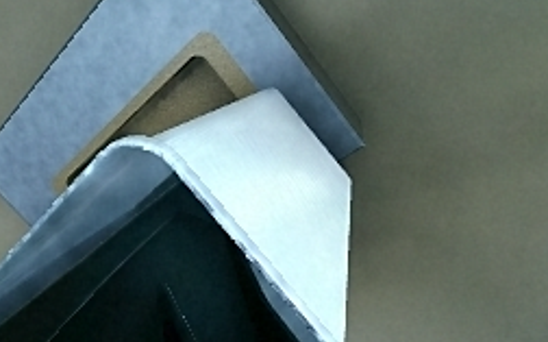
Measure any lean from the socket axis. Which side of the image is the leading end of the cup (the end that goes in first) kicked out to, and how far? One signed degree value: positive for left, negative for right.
-5°

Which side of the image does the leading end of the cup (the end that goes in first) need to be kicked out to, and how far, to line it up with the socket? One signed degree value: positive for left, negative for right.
5°

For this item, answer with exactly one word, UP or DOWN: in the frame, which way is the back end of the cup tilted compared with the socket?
UP

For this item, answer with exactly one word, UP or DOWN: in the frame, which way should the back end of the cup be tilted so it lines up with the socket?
DOWN

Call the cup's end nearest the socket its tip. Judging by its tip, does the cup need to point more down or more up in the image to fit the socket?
up

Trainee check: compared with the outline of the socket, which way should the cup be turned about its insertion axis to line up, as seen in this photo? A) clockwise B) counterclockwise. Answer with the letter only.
A

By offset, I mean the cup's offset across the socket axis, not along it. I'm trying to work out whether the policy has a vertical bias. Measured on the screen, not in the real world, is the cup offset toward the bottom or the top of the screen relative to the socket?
Bottom

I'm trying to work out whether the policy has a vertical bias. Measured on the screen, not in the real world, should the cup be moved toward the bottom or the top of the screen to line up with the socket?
Top

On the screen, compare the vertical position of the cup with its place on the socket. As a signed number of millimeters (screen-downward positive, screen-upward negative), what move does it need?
-6.7 mm

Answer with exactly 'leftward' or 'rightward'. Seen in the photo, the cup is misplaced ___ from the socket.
rightward
